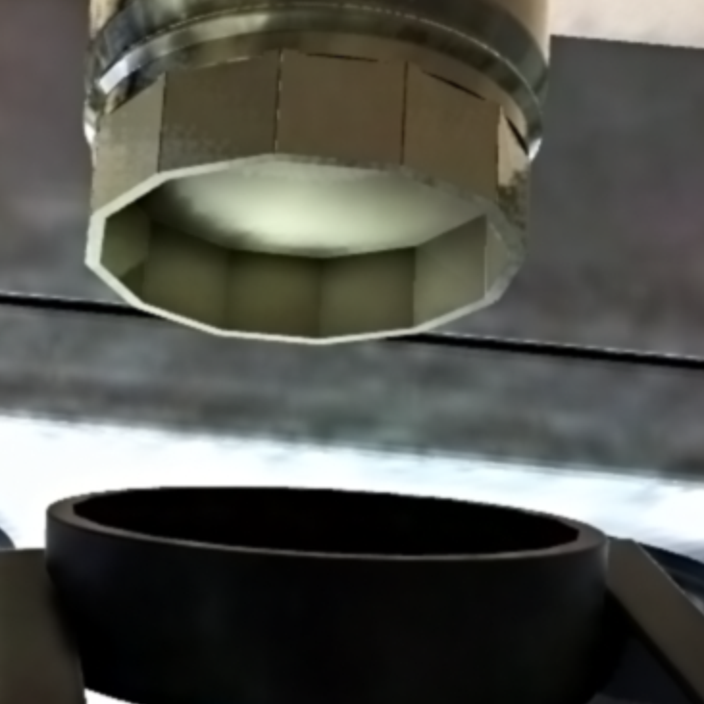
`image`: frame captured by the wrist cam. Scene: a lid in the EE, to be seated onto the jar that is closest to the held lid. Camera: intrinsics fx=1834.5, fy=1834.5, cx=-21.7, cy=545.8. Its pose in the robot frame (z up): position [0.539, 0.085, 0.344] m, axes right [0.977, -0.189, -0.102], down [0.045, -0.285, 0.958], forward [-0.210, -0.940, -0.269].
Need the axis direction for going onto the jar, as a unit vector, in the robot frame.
[0.00, 0.00, -1.00]
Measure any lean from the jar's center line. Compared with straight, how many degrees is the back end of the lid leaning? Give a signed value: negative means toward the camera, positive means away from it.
+24.5°
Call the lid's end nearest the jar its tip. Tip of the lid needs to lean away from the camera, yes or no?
Yes
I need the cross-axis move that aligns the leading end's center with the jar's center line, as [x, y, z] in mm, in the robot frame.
[-3.5, -7.9, 0.0]
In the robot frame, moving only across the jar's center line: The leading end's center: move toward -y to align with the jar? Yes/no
yes
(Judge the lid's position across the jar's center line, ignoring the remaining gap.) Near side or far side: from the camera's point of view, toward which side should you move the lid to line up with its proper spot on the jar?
Far side
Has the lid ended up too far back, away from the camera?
No
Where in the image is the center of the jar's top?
(299, 259)
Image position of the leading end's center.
(320, 517)
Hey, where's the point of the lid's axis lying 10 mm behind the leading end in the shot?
(313, 630)
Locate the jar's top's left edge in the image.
(83, 253)
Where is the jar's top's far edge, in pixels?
(296, 343)
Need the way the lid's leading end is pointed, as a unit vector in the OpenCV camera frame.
[0.03, -0.99, -0.15]
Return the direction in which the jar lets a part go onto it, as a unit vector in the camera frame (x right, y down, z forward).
[0.10, -0.96, 0.27]
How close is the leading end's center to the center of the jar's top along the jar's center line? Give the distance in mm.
28 mm
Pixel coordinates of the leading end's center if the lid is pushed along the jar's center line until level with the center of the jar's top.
(336, 222)
